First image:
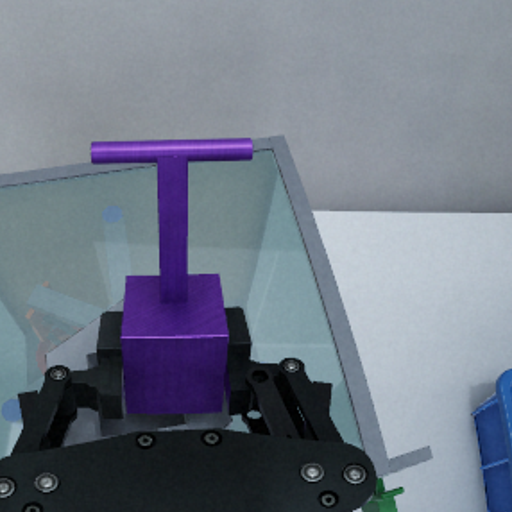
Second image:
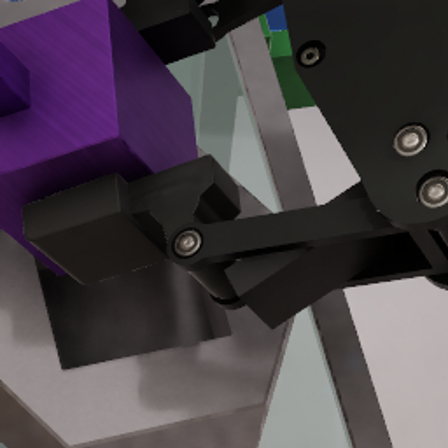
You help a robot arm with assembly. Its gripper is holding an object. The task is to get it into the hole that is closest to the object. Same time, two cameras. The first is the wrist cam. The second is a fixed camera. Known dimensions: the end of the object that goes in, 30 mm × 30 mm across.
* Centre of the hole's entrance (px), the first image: (135, 388)
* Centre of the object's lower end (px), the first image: (173, 380)
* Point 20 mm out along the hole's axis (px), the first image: (131, 373)
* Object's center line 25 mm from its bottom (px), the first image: (173, 325)
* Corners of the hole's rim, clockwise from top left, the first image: (86, 354), (172, 340), (187, 423), (95, 437)
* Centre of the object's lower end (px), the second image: (126, 186)
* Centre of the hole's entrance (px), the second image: (128, 279)
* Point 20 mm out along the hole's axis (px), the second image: (129, 224)
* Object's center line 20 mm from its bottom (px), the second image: (72, 131)
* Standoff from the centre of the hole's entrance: 11.4 mm
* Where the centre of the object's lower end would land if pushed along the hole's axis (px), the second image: (125, 218)
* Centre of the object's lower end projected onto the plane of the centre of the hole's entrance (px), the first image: (174, 389)

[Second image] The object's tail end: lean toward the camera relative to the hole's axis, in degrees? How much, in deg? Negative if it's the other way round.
+1

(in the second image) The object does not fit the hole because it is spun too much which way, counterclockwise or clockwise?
clockwise

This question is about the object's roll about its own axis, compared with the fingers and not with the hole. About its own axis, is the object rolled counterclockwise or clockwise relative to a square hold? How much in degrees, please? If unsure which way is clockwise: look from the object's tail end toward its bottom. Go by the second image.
1° clockwise

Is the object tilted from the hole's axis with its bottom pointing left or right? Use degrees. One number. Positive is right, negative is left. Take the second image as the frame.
+27

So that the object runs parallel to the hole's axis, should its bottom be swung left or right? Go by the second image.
Left

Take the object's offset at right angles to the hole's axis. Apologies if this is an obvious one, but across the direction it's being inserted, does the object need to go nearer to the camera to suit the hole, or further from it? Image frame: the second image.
nearer

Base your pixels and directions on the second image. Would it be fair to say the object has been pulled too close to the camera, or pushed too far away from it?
pushed
